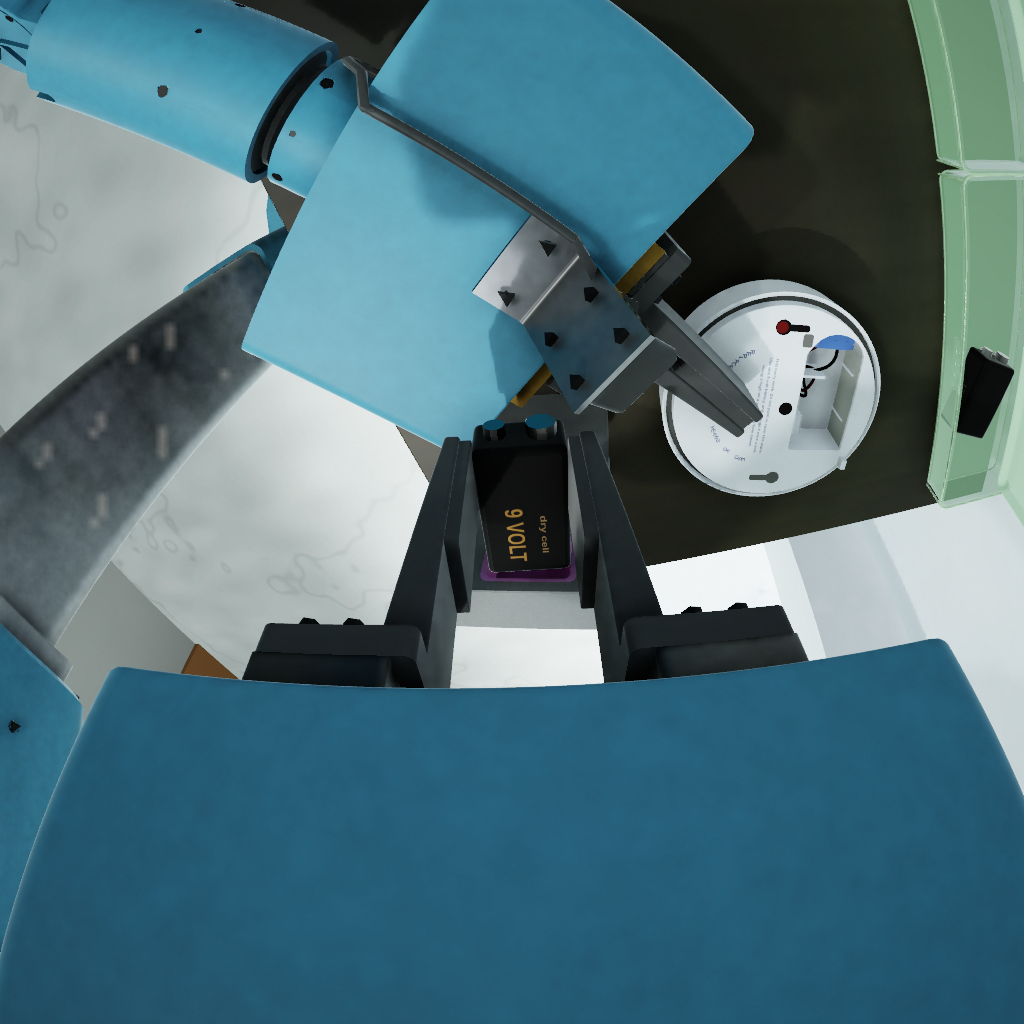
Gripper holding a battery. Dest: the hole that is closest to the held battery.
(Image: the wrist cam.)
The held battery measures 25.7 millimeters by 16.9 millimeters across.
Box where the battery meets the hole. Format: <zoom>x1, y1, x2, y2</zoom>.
<zoom>350, 380, 620, 650</zoom>
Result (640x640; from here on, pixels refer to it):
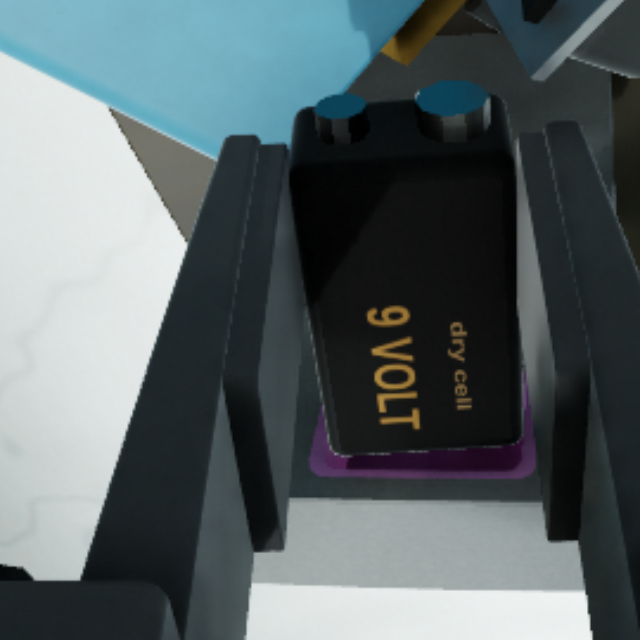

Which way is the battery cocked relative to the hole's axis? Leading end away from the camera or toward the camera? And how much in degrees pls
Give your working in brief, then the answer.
Leading end at (426, 413)
30 mm back along its center line: (408, 232)
If it were straight, that would be at (401, 240)
The difference has a component of 7.1 px away from the camera
At about 5.1 px/mm, that's 7.1 / 5.1 = 1.4 mm
Its rear end leans asin(1.4 / 30) = 3° that way, so its leading end points toward the camera
Answer: Toward, 3°

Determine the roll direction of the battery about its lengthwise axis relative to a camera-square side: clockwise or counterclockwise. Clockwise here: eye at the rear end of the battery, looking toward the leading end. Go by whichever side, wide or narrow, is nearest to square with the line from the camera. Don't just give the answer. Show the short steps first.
Across its leading end, its midline runs from (332, 419) to (519, 407)
Square to the camera, that would run from (332, 422) to (519, 404)
So it's rolled about 3° clockwise
Answer: Clockwise

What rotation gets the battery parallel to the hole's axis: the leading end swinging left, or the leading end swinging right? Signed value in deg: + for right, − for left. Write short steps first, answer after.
Leading end at (426, 413)
30 mm back along its center line: (408, 232)
If it were straight, that would be at (401, 240)
The difference has a component of 8.7 px right
At about 8.34 px/mm, that's 8.7 / 8.34 = 1.0 mm
Its rear end leans asin(1.0 / 30) = 2° that way, so its leading end points left
Answer: 2

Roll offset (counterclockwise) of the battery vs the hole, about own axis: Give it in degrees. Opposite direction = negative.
7
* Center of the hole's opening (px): (426, 421)
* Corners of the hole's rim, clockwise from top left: (340, 375), (527, 375), (520, 471), (321, 469)
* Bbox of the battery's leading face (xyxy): [330, 367, 524, 463]
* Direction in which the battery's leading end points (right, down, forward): [0.09, 0.78, 0.62]
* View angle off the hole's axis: 44°
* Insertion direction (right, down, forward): [0.12, 0.74, 0.66]
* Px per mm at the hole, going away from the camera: 5.3
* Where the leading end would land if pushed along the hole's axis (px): (427, 421)
